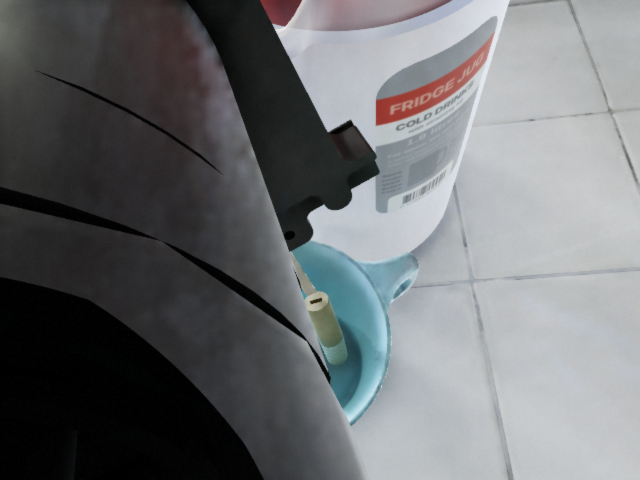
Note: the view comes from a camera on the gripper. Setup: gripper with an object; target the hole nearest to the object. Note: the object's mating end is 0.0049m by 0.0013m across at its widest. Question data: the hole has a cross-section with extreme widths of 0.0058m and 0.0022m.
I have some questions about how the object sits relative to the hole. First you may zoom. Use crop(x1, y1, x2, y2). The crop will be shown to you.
crop(270, 230, 370, 330)
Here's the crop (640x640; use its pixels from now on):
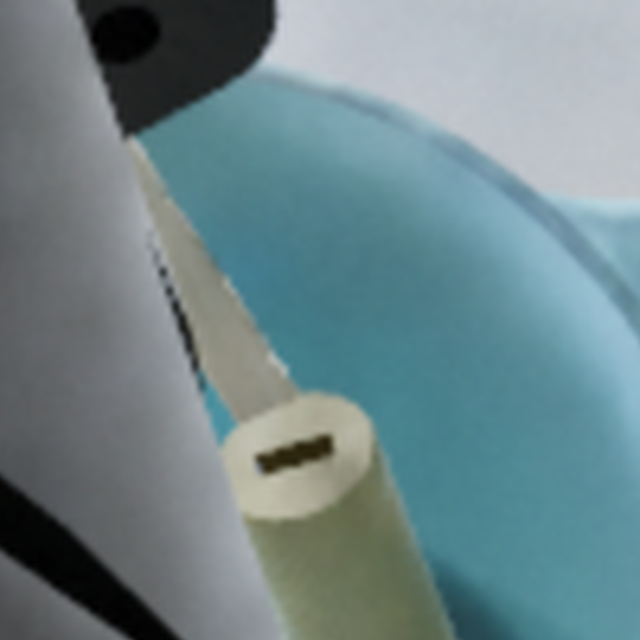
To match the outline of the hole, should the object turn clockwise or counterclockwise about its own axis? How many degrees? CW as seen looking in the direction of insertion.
Hard to tell from this view: probably between 23.0° clockwise and 8.0° counterclockwise. A closer look or another angle would help.
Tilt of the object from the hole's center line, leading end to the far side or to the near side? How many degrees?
Near side, 11.4°
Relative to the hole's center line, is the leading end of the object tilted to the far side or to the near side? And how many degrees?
Near side, 11.4°
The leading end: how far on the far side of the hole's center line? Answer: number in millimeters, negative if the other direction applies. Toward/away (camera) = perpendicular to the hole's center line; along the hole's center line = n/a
1.9
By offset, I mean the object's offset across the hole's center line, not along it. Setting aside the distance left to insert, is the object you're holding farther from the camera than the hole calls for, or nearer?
Farther
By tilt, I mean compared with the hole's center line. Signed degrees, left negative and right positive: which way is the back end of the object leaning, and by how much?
-9.1°
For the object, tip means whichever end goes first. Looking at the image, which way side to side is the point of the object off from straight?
Right
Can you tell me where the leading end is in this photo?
(268, 406)
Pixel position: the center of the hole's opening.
(294, 455)
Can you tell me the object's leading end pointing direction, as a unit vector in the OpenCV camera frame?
[0.46, 0.76, 0.46]
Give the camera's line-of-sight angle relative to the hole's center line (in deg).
44.8°
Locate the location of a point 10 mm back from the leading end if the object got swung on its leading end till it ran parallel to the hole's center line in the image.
(227, 309)
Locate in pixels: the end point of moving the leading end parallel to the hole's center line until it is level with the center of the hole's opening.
(281, 439)
